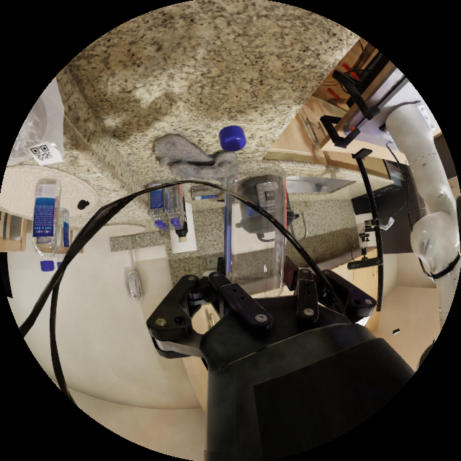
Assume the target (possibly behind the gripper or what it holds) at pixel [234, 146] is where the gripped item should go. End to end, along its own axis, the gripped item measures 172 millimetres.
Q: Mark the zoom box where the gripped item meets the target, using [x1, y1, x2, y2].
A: [170, 110, 330, 270]
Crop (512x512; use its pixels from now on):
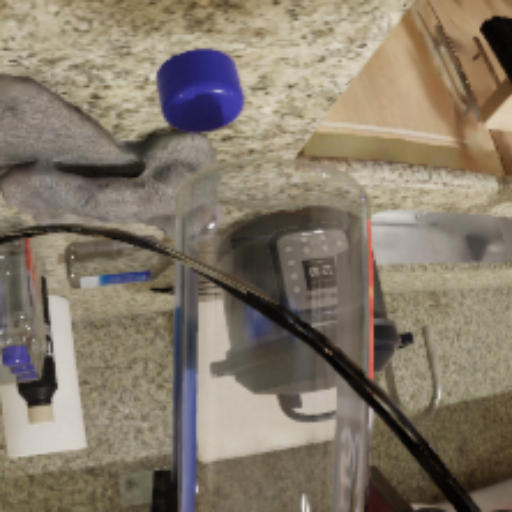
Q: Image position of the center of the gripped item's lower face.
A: [270, 185]
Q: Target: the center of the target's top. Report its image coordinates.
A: [205, 114]
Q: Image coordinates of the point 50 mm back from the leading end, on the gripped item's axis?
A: [271, 331]
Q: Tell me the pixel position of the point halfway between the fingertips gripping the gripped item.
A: [264, 489]
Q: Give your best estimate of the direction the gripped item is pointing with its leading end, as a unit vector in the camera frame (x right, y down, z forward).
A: [0.01, -1.00, -0.02]
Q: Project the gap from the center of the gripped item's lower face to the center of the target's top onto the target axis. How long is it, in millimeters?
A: 34 mm
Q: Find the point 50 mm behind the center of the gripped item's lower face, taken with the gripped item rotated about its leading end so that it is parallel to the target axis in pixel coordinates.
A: [300, 327]
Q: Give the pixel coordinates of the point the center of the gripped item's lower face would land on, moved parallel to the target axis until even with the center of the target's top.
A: [250, 105]
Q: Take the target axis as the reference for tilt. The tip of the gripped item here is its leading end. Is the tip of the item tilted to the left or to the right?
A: The tip is tilted to the right.
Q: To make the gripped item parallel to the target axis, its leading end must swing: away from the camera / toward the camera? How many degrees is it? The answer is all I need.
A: Away, 5 deg
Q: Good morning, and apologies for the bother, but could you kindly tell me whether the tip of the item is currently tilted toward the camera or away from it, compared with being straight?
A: Toward
